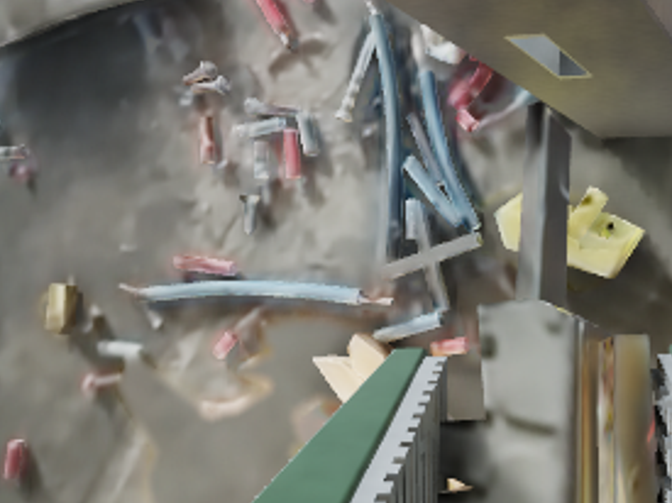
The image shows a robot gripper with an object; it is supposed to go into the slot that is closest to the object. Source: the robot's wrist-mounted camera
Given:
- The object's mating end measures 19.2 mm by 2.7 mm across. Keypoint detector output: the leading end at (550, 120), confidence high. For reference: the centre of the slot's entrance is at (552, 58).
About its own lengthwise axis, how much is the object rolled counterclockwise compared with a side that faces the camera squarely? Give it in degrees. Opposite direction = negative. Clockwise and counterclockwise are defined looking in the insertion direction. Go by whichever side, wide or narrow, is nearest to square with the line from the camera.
15
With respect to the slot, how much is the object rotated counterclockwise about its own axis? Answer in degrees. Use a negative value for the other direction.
-4
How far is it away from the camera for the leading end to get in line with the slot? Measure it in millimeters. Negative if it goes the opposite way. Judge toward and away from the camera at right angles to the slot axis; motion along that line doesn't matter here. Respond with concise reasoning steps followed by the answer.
Leading end at (550, 120), slot at (552, 58)
Gap along the axis ≈ 8.8 mm
Pushed straight in, it lands at (552, 67)
Its miss has a component of 8.6 px away from the camera
Scale that way ≈ 1.68 px/mm
Offset = 8.6 / 1.68 = 5.1 mm
=> -5.1
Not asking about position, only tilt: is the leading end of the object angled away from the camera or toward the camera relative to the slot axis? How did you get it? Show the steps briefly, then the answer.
If it were straight, the object would be seen about 78° from end-on
It's seen about 72° from end-on
Its tail end leans 78 - 72 = 6° toward the camera, so its leading end points away from the camera
=> away
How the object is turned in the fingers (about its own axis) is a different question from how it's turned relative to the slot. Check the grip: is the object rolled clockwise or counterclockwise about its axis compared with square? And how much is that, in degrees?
15° counterclockwise
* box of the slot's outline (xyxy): [510, 37, 586, 76]
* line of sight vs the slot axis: 74°
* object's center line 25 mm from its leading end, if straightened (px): (546, 277)
